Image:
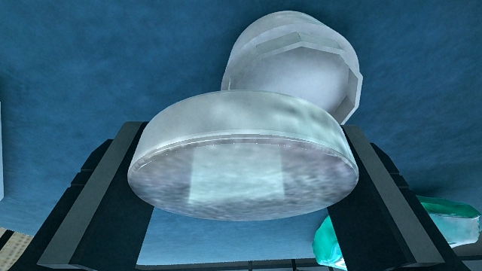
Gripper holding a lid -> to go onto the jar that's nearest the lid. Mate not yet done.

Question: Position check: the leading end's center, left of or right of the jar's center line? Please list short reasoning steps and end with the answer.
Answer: Leading end at (242, 160), jar at (290, 110)
Gap along the axis ≈ 22.5 mm
Pushed straight on, it lands at (242, 112)
Its miss has a component of 48.6 px left
Scale that way ≈ 2.64 px/mm
Offset = 48.6 / 2.64 = 18.4 mm
Answer: Left
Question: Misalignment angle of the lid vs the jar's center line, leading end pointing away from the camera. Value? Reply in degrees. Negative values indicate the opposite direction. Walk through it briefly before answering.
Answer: Leading end at (242, 160)
10 mm back along its center line: (242, 192)
If it were straight, that would be at (242, 190)
The difference has a component of 2.1 px away from the camera
At about 1.83 px/mm, that's 2.1 / 1.83 = 1.1 mm
Its rear end leans asin(1.1 / 10) = 6° that way, so its leading end points toward the camera
Answer: -6
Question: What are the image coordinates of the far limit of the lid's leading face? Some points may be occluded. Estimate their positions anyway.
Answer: (255, 191)
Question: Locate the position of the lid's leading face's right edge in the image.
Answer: (341, 149)
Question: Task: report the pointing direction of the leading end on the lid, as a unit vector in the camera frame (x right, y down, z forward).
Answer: [0.00, -0.81, 0.59]
